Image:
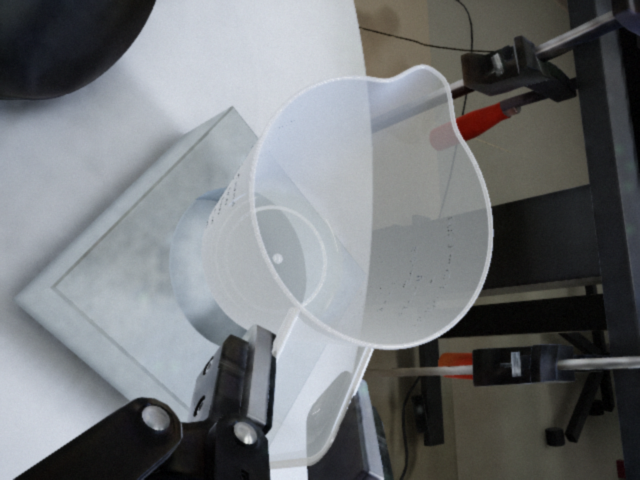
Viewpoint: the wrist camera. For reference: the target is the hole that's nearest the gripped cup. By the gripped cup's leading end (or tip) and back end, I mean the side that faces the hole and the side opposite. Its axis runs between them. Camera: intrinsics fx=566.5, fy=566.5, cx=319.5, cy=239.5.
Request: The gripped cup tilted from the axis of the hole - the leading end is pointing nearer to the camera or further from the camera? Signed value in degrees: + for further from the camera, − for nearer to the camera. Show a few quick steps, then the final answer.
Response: If it were straight, the gripped cup would be seen about 40° from end-on
It's seen about 24° from end-on
Its back end leans 40 - 24 = 16° nearer to the camera, so its leading end points further from the camera
Final answer: 16
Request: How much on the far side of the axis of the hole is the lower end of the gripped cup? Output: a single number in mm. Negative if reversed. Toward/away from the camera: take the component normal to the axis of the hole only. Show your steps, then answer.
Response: Leading end at [276, 259], hole at [244, 267]
Gap along the axis ≈ 22.8 mm
Pushed straight in, it lands at [245, 266]
Its miss has a component of 0.8 px further from the camera
Scale that way ≈ 1.8 px/mm
Offset = 0.8 / 1.8 = 0.4 mm
Final answer: 0.4
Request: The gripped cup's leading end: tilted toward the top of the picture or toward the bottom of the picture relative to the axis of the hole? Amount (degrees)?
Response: 5° down
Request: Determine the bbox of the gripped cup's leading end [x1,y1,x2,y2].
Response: [204, 188, 341, 332]
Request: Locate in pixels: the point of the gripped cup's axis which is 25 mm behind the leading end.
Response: [300, 247]
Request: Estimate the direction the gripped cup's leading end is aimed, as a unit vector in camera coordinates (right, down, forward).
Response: [-0.43, 0.21, 0.88]
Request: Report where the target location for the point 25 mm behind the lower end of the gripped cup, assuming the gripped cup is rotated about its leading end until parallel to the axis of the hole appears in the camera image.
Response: [316, 249]
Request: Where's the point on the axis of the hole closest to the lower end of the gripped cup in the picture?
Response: [276, 259]
